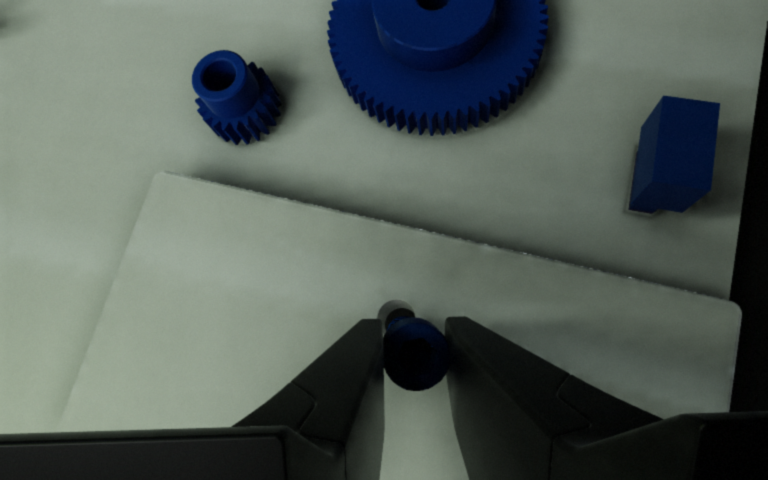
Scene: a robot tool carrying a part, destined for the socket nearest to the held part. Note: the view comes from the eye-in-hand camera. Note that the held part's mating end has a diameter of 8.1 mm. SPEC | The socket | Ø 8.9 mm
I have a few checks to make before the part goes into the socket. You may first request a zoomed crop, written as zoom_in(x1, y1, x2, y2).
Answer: zoom_in(340, 280, 460, 400)
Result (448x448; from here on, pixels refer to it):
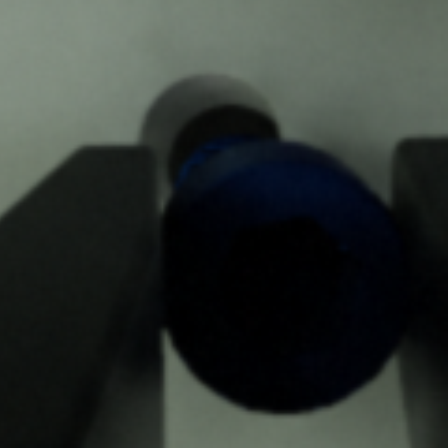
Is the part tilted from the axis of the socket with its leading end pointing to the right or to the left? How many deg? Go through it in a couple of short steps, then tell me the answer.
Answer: Leading end at x=237, y=197
20 mm back along its center line: x=270, y=256
If it were straight, that would be at x=202, y=162
The difference has a component of 65.3 px to the right
At about 18.67 px/mm, that's 65.3 / 18.67 = 3.5 mm
Its rear end leans asin(3.5 / 20) = 10° that way, so its leading end points to the left
Answer: left, 10°
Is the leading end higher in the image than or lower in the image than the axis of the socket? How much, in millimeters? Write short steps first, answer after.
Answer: Leading end at x=237, y=197, socket at x=210, y=143
Gap along the axis ≈ 2.5 mm
Pushed straight in, it lands at x=240, y=201
Its miss has a component of 58.1 px toward the bottom of the picture
Scale that way ≈ 15.7 px/mm
Offset = 58.1 / 15.7 = 3.7 mm
Answer: lower, 3.7 mm
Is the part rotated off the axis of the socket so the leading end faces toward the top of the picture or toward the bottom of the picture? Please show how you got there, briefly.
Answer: Leading end at x=237, y=197
20 mm back along its center line: x=270, y=256
If it were straight, that would be at x=202, y=162
The difference has a component of 93.8 px toward the bottom of the picture
At about 18.94 px/mm, that's 93.8 / 18.94 = 5.0 mm
Its rear end leans asin(5.0 / 20) = 14° that way, so its leading end points toward the top of the picture
Answer: up
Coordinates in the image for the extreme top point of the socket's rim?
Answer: x=209, y=73
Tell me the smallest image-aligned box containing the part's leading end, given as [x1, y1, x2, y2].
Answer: [172, 133, 301, 262]
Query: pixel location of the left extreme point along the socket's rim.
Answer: x=140, y=144
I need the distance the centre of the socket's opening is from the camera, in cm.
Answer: 13.6 cm
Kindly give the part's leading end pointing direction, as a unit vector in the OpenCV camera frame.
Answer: [-0.05, 0.01, 1.00]
